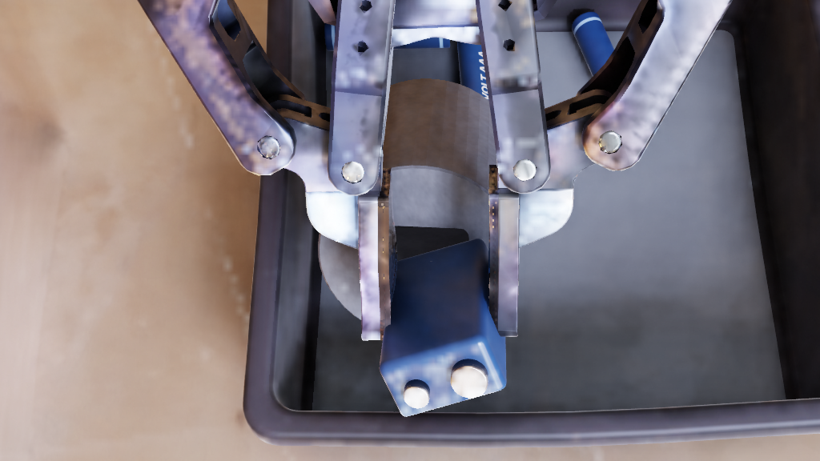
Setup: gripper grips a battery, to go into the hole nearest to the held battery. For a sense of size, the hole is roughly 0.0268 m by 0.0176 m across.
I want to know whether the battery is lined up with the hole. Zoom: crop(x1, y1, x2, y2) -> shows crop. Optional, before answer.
crop(300, 140, 590, 430)
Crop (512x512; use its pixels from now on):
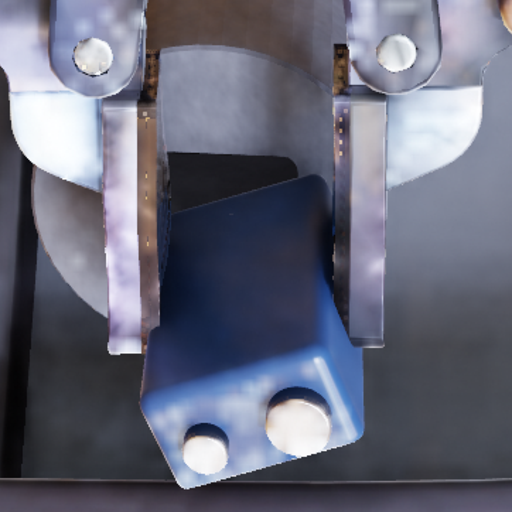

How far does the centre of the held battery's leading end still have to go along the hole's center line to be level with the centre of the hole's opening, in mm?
4.5 mm

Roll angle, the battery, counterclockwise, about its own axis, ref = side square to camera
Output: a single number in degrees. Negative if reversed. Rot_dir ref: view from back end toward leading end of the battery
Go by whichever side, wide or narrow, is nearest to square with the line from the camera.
21

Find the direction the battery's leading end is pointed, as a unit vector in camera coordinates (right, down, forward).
[0.05, -0.50, 0.86]

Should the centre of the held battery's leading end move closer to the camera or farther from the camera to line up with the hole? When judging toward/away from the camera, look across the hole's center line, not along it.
closer

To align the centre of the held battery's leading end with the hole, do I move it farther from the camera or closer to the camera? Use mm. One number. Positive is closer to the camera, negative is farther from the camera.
1.4

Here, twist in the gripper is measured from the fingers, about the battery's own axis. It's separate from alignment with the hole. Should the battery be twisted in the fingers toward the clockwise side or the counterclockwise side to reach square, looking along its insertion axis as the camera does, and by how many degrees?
the clockwise side, 18 degrees

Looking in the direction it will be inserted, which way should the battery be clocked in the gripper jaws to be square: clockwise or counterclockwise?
Clockwise

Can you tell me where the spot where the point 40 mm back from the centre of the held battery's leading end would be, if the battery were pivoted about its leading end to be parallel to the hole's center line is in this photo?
(250, 398)

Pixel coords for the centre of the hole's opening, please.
(208, 204)

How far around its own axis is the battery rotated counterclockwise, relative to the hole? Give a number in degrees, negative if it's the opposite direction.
20

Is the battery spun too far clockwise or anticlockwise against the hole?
anticlockwise

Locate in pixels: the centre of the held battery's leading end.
(261, 234)

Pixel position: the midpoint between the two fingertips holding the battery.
(249, 323)

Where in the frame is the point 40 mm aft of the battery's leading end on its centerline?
(254, 396)

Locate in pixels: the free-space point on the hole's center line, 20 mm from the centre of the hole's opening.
(200, 280)

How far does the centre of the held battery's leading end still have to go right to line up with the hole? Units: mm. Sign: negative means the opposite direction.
-8.1

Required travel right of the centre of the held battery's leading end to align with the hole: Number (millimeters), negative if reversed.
-8.1

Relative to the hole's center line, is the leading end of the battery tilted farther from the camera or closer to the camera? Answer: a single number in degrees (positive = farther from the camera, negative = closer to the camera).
1

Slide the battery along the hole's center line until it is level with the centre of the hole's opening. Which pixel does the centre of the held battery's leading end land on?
(262, 217)
